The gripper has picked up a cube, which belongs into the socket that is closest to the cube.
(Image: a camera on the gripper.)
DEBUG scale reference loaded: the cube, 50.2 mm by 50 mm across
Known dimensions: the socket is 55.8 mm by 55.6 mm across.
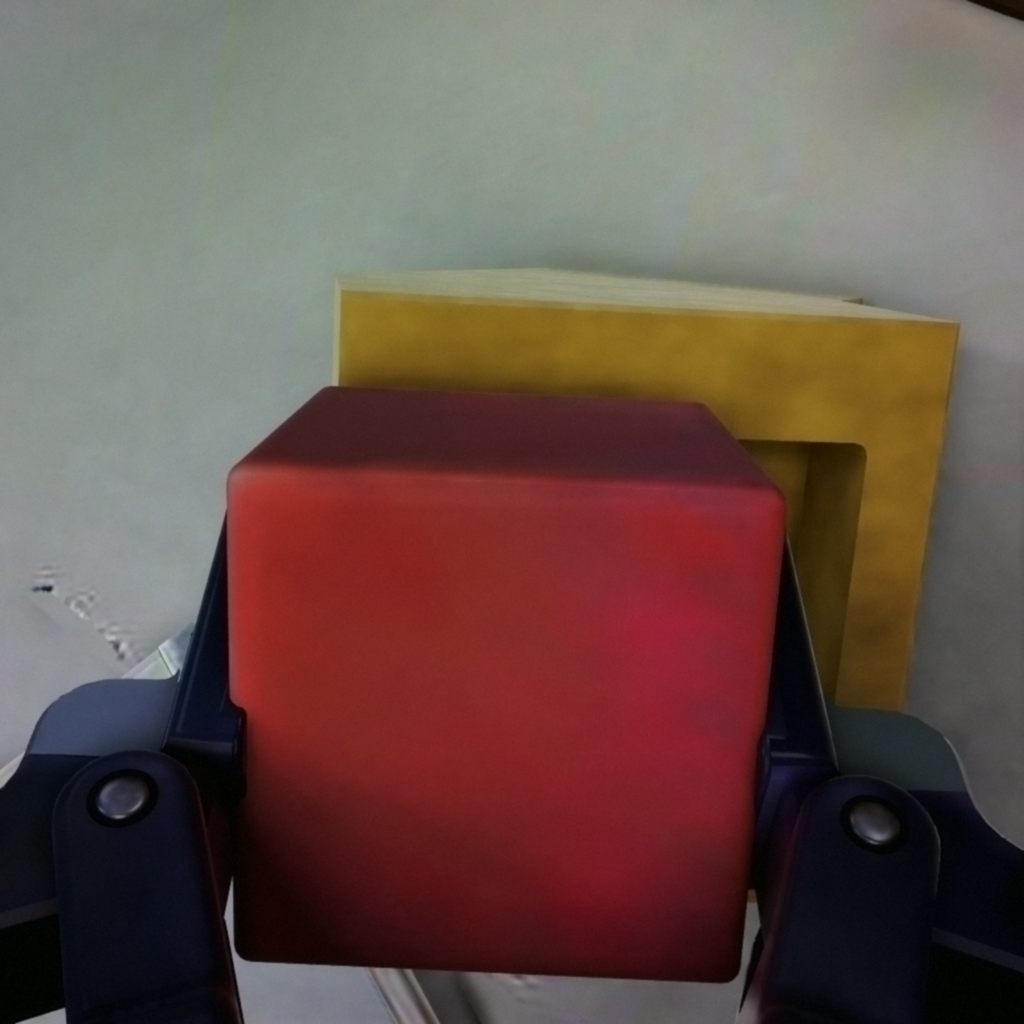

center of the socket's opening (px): (671, 620)
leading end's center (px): (506, 579)
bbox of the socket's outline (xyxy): [478, 431, 868, 793]

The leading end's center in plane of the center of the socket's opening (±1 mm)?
no
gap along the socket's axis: 15.2 mm
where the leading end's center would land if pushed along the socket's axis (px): (490, 548)

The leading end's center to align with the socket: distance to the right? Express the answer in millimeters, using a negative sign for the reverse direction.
27.5

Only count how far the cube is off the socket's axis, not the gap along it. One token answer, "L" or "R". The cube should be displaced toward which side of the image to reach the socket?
R

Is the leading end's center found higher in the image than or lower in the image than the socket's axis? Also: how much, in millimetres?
higher, 12.4 mm

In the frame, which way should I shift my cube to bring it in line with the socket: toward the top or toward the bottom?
bottom

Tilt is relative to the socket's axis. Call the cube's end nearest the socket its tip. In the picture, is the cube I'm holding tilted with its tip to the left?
No

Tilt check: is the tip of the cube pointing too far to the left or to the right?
right

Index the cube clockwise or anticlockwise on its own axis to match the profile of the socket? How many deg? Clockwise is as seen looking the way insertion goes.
clockwise, 1°
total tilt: 10°
